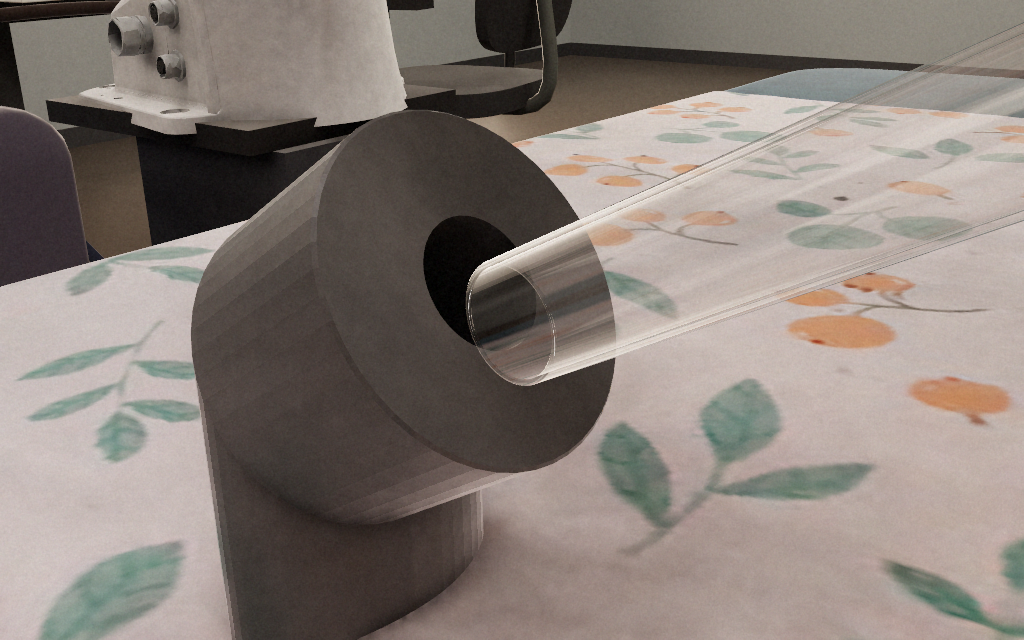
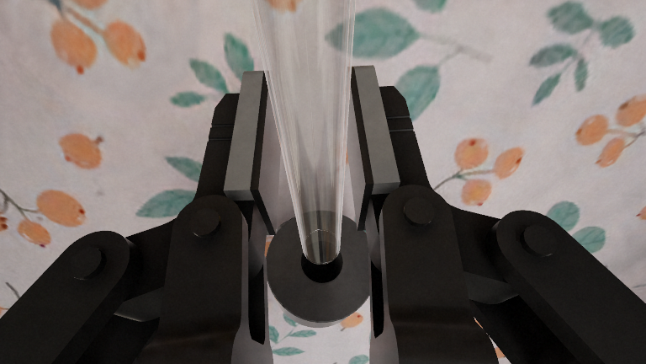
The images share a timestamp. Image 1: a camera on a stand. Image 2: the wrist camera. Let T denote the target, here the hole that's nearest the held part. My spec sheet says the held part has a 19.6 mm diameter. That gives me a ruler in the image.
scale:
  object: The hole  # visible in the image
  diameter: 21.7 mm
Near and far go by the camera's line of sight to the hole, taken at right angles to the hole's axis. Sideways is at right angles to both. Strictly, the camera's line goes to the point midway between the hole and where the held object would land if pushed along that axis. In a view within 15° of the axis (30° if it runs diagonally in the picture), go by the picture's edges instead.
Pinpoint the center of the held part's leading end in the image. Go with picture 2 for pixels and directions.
(321, 246)
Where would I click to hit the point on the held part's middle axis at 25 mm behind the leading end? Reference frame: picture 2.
(319, 226)
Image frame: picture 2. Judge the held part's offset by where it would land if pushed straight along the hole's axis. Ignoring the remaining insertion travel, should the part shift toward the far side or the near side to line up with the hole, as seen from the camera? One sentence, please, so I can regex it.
It should shift toward the near side.
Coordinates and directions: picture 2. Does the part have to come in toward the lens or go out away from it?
in
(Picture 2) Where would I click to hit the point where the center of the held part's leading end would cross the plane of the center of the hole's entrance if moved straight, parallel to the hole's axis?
(321, 247)
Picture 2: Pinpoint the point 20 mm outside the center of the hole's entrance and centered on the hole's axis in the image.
(324, 250)
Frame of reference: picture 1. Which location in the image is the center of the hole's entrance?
(482, 282)
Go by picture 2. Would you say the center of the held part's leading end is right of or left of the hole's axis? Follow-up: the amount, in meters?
0.0020 m left
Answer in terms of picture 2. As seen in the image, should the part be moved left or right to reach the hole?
Right
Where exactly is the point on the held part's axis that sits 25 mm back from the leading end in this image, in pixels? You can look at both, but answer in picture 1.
(647, 269)
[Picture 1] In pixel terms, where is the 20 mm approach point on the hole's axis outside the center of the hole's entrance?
(573, 229)
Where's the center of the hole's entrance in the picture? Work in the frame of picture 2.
(322, 261)
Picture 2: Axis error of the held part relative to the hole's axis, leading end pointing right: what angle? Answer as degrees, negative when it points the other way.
6
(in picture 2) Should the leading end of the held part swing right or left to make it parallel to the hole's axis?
Left
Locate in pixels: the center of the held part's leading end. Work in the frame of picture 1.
(511, 322)
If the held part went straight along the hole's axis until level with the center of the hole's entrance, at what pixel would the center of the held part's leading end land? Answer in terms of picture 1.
(504, 325)
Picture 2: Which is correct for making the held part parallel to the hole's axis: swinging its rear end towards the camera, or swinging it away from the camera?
Towards
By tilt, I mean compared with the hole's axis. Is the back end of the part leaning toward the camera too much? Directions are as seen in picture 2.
No
